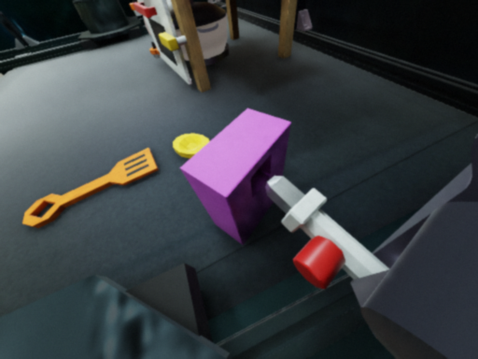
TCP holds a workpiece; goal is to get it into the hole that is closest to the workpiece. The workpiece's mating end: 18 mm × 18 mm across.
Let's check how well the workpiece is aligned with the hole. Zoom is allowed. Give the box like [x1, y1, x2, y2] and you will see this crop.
[180, 70, 440, 330]
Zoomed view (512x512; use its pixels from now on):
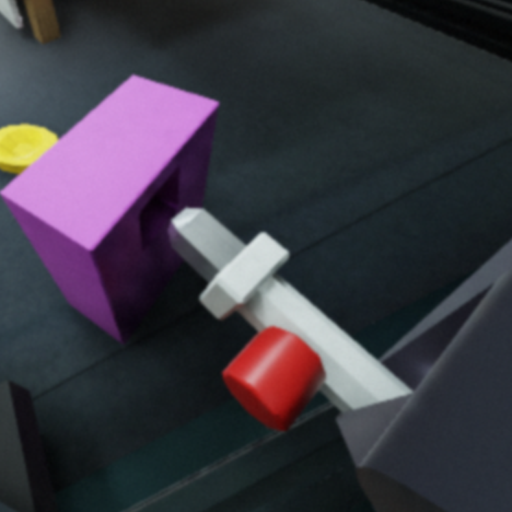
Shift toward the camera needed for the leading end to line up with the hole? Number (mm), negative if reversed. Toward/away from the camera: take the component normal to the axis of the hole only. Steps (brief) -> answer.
Leading end at [176, 218], hole at [160, 209]
Gap along the axis ≈ 6.2 mm
Pushed straight in, it lands at [157, 209]
Its miss has a component of 3.2 px toward the camera
Scale that way ≈ 1.18 px/mm
Offset = 3.2 / 1.18 = 2.7 mm
Answer: -2.7
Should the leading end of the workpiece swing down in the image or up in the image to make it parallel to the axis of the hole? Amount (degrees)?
down, 15°
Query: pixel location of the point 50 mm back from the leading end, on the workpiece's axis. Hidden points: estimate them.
[345, 373]
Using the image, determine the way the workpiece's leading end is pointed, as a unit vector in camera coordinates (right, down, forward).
[-0.65, -0.66, 0.37]
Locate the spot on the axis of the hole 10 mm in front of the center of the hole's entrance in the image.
[191, 225]
